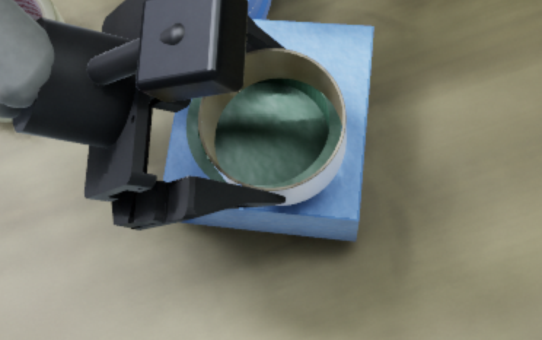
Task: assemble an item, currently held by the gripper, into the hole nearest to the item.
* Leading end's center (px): (278, 139)
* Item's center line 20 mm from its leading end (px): (275, 130)
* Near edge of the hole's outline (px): (273, 184)
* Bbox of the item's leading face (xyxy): [212, 76, 345, 205]
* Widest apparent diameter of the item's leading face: 134 px
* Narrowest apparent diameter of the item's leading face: 129 px
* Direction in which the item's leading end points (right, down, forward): [0.18, 0.26, 0.95]
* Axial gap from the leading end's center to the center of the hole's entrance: 5.9 mm
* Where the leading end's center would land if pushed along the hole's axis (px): (278, 142)
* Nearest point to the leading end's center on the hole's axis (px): (262, 118)
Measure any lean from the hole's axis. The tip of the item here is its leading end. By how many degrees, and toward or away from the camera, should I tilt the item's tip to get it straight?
6.6 degrees, toward the camera.
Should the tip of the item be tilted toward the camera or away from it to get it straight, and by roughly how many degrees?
Toward the camera, 6.6°
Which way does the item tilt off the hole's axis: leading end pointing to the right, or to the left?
Right
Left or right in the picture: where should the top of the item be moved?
Right
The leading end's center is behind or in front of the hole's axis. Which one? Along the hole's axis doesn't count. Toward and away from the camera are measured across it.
In front
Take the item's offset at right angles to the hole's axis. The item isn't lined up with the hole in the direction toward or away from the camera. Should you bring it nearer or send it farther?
Farther
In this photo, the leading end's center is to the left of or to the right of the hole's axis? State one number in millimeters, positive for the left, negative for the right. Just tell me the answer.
-7.4
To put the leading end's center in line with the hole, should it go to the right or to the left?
Left
